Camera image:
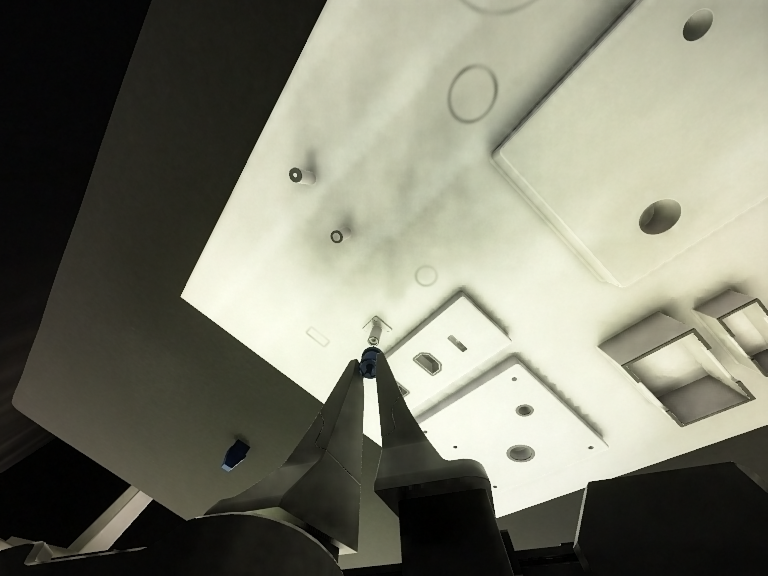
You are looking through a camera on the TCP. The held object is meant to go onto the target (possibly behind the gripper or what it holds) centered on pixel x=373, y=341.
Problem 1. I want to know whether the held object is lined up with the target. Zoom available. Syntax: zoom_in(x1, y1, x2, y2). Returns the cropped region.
zoom_in(320, 310, 420, 410)
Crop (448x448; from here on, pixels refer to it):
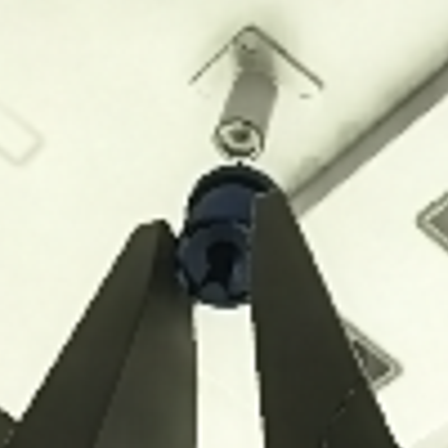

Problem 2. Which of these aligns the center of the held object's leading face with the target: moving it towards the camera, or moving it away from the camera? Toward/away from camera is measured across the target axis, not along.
away

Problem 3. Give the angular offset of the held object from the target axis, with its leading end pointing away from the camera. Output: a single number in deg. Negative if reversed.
12
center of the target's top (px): (238, 142)
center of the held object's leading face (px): (238, 209)
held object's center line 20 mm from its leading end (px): (215, 286)
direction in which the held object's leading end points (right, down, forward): [0.09, -0.17, 0.98]
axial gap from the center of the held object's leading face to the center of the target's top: 17 mm
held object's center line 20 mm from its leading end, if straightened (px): (207, 313)
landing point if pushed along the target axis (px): (258, 139)
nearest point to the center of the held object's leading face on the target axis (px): (215, 212)
